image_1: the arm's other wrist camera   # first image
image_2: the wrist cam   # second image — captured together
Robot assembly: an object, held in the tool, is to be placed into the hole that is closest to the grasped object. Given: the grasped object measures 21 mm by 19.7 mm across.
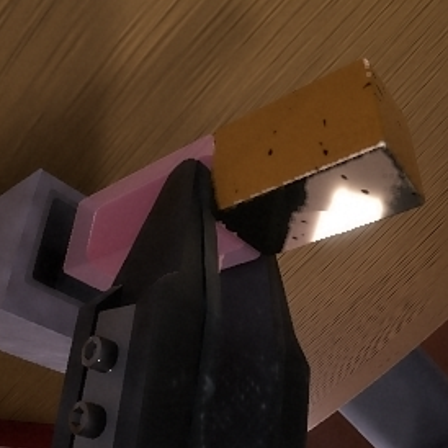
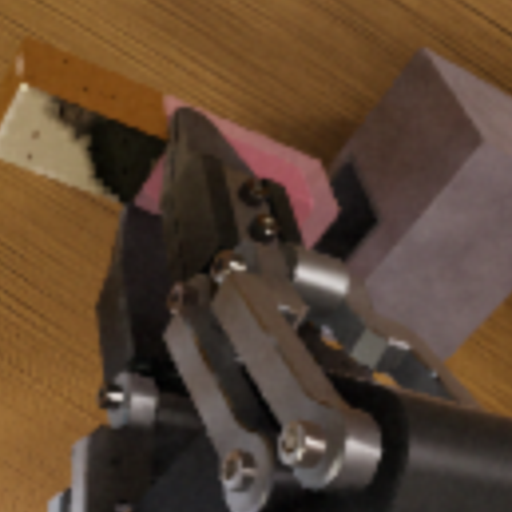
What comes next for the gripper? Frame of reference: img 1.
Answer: It's lined up and straight, so push it straight in.
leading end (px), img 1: [98, 251]
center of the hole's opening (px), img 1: [77, 253]
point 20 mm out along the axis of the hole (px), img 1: [124, 235]
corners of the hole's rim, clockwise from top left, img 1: [53, 195], [117, 232], [102, 311], [31, 278]
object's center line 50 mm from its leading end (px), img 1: [256, 187]
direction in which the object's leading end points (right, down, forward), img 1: [-0.73, 0.32, 0.61]
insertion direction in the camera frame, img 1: [-0.72, 0.31, 0.62]
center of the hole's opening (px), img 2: [336, 222]
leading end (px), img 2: [309, 213]
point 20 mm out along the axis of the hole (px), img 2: [271, 197]
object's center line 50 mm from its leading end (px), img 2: [130, 142]
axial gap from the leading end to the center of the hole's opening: 9.4 mm
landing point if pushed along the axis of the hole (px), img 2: [338, 225]
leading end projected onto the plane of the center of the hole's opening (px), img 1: [78, 259]
